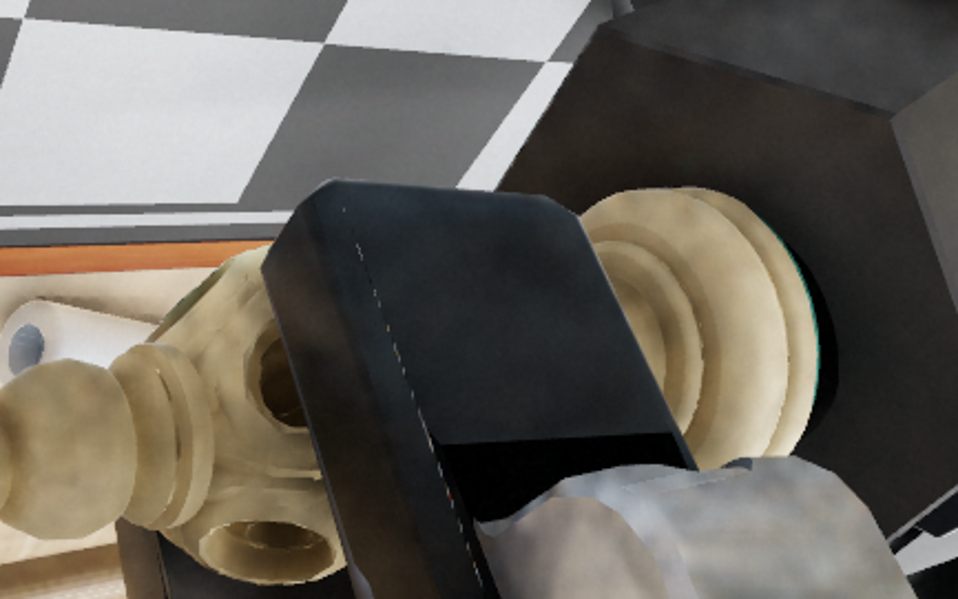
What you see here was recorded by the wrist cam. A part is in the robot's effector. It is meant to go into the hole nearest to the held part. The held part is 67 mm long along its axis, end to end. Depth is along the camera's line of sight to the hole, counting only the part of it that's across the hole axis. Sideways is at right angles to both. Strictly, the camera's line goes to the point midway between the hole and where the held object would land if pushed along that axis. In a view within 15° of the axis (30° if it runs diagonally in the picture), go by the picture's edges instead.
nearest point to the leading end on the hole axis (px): (675, 348)
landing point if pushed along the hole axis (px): (735, 309)
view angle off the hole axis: 42°
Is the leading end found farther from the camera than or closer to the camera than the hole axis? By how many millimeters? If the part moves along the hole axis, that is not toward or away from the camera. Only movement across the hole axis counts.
4.1 mm closer
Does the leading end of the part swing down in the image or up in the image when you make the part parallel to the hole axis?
up
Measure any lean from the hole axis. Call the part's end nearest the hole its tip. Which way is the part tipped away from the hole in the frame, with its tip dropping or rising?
dropping
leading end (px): (704, 334)
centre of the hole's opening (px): (707, 323)
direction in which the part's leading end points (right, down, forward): [0.67, 0.00, 0.74]
